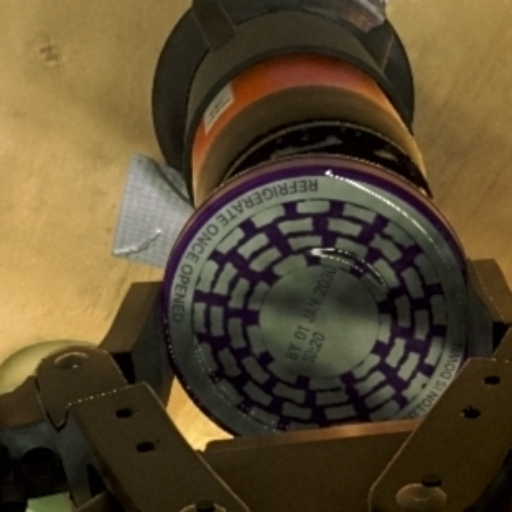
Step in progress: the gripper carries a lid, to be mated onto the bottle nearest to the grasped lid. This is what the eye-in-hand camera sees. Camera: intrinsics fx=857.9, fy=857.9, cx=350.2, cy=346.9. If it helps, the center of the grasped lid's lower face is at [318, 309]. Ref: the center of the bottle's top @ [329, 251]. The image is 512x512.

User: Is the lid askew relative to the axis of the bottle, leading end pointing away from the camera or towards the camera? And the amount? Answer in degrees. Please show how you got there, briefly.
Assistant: Leading end at [318, 309]
10 mm back along its center line: [319, 327]
If it were straight, that would be at [325, 333]
The difference has a component of 7.0 px towards the camera
At about 4.14 px/mm, that's 7.0 / 4.14 = 1.7 mm
Its back end leans asin(1.7 / 10) = 10° that way, so its leading end points away from the camera
Answer: 10° away
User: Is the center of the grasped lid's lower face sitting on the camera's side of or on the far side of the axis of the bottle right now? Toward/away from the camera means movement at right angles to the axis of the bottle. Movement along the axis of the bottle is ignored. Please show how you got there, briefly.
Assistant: Leading end at [318, 309], bottle at [329, 251]
Gap along the axis ≈ 49.0 mm
Pushed straight on, it lands at [294, 220]
Its miss has a component of 40.3 px towards the camera
Scale that way ≈ 3.4 px/mm
Offset = 40.3 / 3.4 = 11.9 mm
Answer: camera's side
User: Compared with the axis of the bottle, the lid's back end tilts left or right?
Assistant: left
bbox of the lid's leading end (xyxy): [161, 154, 472, 444]
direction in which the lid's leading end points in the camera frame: [-0.04, -0.40, 0.92]
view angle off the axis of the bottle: 27°
